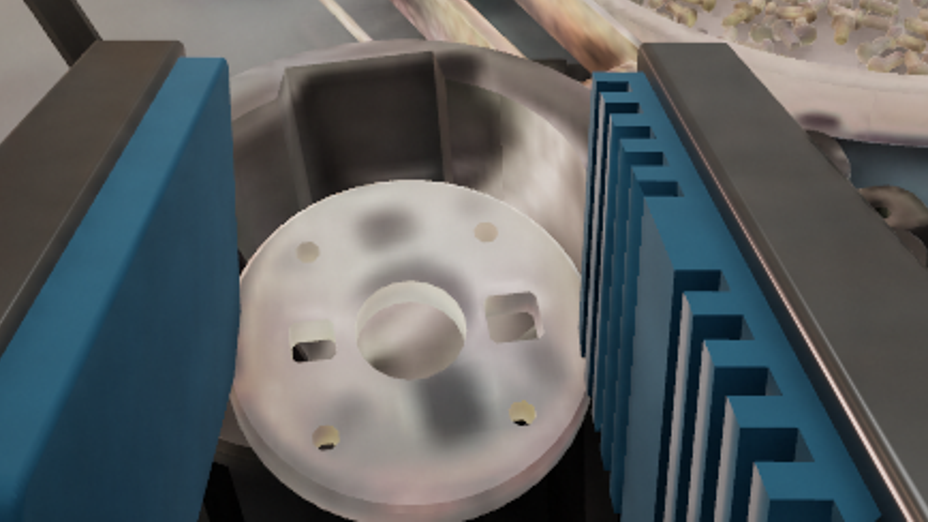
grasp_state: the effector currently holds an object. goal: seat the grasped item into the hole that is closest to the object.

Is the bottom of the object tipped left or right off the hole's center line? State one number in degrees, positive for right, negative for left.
-3

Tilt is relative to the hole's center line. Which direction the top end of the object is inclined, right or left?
It is inclined to the right.

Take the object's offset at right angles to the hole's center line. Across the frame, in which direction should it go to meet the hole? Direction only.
left

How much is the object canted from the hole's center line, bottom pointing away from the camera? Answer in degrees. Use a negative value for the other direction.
13

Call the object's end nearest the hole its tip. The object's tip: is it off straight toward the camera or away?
Away, by 13°.

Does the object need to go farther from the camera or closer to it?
Farther from the camera, by 20.1 mm.

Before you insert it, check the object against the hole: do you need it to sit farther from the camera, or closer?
Farther

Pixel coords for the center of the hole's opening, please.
[368, 212]

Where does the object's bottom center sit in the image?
[410, 349]

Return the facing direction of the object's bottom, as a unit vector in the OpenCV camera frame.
[0.00, 0.62, 0.79]

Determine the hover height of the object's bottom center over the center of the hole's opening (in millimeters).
5.1 mm

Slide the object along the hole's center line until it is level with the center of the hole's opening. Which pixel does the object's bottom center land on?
[416, 395]

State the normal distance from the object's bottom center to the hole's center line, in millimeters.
20.2 mm
